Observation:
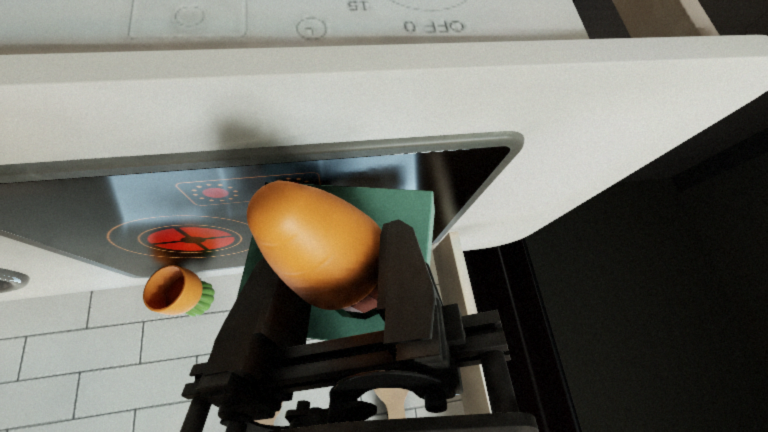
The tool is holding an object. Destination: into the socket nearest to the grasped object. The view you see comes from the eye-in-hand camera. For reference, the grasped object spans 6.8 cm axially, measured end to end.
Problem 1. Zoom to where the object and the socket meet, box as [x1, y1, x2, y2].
[220, 110, 470, 360]
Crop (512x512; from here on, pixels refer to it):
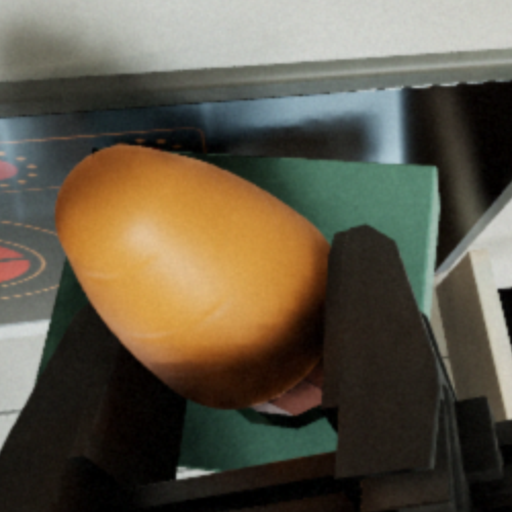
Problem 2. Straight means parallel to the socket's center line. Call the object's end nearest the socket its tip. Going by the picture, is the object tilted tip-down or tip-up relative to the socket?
tip-down
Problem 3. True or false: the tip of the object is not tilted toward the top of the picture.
True
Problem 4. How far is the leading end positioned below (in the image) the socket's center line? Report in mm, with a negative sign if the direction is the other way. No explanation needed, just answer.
0.9
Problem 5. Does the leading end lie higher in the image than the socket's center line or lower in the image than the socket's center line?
Lower
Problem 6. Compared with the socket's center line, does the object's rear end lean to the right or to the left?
Left
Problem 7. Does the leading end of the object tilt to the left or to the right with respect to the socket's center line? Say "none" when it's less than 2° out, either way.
Right
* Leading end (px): x=290, y=336
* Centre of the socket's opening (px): x=287, y=334
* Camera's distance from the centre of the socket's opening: 15.0 cm
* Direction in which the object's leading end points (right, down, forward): [0.31, 0.43, 0.85]
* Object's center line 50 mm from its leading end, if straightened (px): x=209, y=280
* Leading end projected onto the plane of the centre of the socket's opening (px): x=294, y=338
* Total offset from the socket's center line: 1.7 mm
